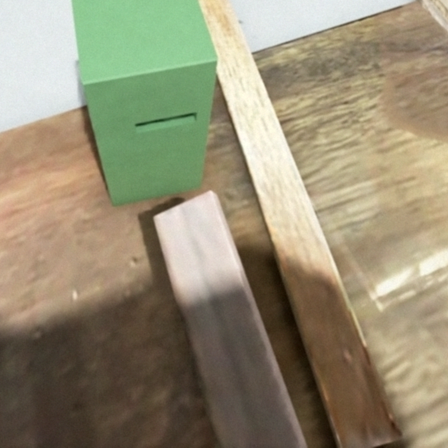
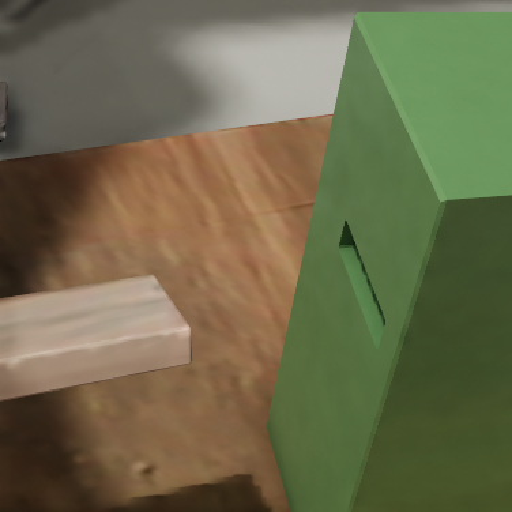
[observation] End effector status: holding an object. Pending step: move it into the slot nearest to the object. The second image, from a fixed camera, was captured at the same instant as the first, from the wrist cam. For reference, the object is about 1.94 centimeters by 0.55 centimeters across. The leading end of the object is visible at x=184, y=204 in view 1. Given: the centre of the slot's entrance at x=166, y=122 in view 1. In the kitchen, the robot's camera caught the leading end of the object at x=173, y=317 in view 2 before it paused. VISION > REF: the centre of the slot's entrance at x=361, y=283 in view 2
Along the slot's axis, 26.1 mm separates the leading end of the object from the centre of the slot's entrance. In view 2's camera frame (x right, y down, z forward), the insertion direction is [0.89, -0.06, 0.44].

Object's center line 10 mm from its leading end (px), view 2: x=96, y=330
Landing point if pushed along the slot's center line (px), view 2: x=357, y=297
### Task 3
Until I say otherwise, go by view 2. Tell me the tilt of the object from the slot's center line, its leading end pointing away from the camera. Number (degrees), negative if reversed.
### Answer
1.9
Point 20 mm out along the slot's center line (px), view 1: x=180, y=181
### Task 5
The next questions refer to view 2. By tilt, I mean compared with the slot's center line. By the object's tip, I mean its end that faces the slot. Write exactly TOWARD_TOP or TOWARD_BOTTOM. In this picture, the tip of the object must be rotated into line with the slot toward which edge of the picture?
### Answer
TOWARD_BOTTOM
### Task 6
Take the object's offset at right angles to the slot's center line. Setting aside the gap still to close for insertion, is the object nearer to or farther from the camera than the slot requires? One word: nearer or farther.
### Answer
farther
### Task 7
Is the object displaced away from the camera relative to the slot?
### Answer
Yes
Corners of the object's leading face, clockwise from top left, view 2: x=154, y=272, x=191, y=326, x=193, y=365, x=156, y=308
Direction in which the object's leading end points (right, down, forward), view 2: [0.87, -0.13, 0.48]
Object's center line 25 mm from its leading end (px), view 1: x=213, y=295
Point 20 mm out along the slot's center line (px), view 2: x=220, y=297
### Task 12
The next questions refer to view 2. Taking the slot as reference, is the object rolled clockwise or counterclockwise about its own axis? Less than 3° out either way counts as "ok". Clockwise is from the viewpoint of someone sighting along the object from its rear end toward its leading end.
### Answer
Counterclockwise
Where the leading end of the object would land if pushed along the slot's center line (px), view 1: x=166, y=127
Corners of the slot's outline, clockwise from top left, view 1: x=134, y=124, x=196, y=111, x=196, y=121, x=136, y=133
